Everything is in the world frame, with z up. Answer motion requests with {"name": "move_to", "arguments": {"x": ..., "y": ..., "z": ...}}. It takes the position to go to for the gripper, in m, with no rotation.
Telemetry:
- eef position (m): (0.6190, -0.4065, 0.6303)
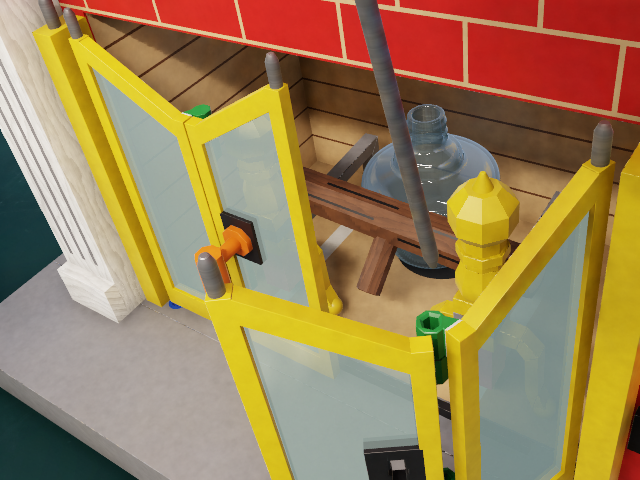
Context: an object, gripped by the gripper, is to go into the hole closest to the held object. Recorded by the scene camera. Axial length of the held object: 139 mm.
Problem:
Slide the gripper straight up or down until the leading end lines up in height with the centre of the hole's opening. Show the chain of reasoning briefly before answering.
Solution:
Now at (0.6190, -0.4065, 0.6303)
Move by (0.0000, 0.0000, -0.0255)
x: 0.6190 + 0.0000 = 0.6190
y: -0.4065 + 0.0000 = -0.4065
z: 0.6303 - 0.0255 = 0.6048
Answer: {"name": "move_to", "arguments": {"x": 0.6190, "y": -0.4065, "z": 0.6048}}
